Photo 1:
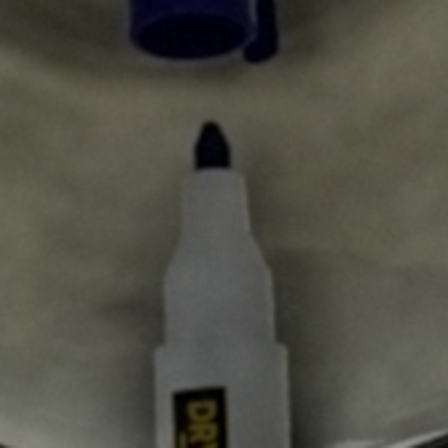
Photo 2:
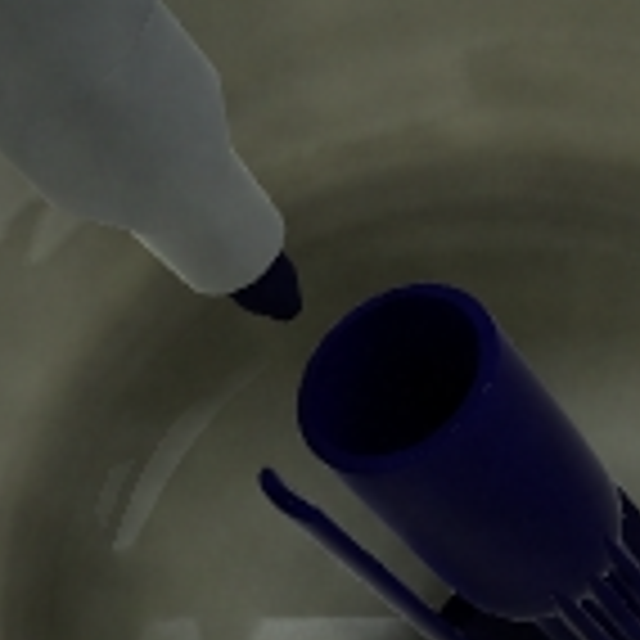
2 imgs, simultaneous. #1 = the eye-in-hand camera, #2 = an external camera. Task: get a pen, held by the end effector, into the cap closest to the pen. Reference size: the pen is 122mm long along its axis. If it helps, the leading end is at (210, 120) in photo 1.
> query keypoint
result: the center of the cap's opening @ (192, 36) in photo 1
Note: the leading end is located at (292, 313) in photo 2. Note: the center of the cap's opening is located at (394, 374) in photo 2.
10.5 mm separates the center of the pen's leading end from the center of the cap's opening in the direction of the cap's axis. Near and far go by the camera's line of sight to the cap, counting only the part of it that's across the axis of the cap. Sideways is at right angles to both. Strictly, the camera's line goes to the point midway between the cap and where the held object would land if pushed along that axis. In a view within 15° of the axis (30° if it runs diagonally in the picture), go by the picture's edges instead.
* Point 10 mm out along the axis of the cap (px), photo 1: (196, 112)
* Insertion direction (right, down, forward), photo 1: [-0.01, -0.99, 0.12]
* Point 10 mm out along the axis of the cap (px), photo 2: (323, 295)
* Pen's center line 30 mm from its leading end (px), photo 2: (20, 10)
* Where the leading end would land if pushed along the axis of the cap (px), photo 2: (368, 395)
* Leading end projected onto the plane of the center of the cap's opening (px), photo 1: (205, 41)

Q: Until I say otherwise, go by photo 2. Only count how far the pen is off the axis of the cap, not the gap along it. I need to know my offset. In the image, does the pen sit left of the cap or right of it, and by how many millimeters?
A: Left of it, 2.3 mm

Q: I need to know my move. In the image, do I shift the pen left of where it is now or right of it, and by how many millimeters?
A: Right of it, 2.3 mm
